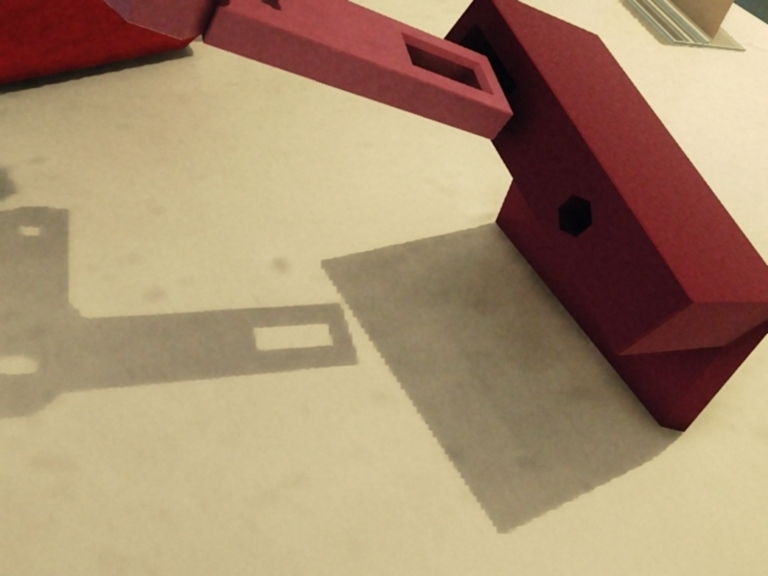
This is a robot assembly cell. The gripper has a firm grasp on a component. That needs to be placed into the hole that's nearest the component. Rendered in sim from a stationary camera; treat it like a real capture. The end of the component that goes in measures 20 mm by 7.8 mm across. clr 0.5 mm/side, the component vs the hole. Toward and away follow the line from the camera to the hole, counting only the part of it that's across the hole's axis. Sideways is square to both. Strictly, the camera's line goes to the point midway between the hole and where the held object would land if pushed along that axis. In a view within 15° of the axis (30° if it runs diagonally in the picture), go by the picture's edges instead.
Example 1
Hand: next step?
Tilt the component's rear end 4 deg toward the bottom of the picture and 13 deg toward the viewer, pivoting on its leading end. Shift the component 5.7 mm toward the top of the picture and 8.1 mm away from the viewer. Then slide it straight in.
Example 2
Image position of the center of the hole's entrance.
(483, 68)
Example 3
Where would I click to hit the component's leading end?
(489, 98)
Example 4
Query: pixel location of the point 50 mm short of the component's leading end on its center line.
(279, 19)
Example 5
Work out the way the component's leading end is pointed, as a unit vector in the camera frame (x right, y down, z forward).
[0.85, 0.16, 0.51]
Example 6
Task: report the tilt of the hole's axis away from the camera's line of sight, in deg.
44 deg
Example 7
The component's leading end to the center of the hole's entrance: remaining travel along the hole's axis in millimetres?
3.7 mm
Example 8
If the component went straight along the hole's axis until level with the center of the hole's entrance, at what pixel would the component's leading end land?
(500, 101)
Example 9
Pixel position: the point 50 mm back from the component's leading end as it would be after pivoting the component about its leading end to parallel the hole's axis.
(302, 45)
